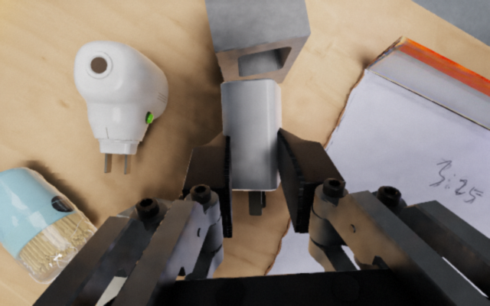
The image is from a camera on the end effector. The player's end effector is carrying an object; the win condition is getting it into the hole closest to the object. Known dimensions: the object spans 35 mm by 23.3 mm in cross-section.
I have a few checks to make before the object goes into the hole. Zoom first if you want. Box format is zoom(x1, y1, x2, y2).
zoom(120, 40, 370, 290)
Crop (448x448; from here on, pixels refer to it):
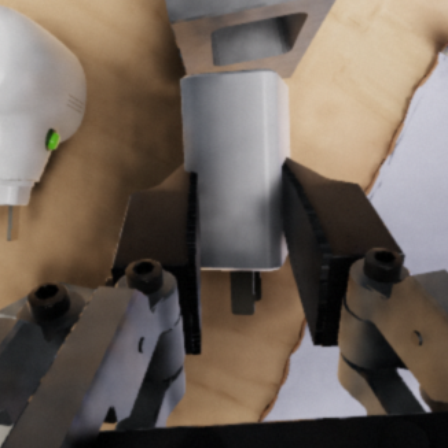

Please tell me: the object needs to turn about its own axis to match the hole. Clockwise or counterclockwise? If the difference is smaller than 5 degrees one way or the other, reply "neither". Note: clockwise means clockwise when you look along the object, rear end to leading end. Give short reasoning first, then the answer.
Across its leading end, its midline runs from (196, 83) to (283, 76)
Matched to the hole, that would run from (195, 81) to (283, 78)
So it's rolled about 14° counterclockwise
So: clockwise

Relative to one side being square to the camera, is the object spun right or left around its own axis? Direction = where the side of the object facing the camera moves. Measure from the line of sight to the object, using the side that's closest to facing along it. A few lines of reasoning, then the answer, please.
Across its leading end, its midline runs from (196, 83) to (283, 76)
Square to the camera, that would run from (195, 82) to (283, 78)
So it's rolled about 11° left
So: left

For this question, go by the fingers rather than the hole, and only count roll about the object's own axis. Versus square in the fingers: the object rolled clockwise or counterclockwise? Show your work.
Across its leading end, its midline runs from (196, 83) to (283, 76)
Square in the fingers, that would run from (195, 81) to (283, 78)
So it's rolled about 15° counterclockwise
So: counterclockwise

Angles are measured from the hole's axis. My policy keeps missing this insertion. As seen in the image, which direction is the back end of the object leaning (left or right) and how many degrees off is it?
Left, 9 degrees

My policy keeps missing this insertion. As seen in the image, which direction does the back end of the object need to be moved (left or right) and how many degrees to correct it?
Right, 9 degrees

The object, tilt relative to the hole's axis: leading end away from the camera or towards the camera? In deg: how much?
4 degrees towards

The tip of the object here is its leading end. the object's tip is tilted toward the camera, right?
yes

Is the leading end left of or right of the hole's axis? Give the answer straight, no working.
left

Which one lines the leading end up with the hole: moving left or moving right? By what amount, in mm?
6.3 mm right

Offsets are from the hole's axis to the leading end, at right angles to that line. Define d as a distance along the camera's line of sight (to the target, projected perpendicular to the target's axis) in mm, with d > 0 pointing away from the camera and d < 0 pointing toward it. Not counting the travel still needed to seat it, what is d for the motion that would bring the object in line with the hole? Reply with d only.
13.0

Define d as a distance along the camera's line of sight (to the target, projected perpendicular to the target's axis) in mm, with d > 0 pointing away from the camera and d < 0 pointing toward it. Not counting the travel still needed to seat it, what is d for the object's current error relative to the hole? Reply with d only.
-13.0

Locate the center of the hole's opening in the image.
(255, 42)

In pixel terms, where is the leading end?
(239, 80)

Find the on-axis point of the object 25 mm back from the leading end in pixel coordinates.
(242, 174)

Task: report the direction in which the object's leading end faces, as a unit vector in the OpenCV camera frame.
[-0.04, -0.99, -0.11]

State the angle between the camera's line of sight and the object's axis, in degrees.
82

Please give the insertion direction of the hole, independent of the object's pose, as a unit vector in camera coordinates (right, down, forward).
[-0.19, -0.98, -0.02]

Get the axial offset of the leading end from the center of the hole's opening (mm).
12.4

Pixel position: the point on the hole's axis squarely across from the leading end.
(263, 85)

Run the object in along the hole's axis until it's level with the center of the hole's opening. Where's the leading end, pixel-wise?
(230, 34)
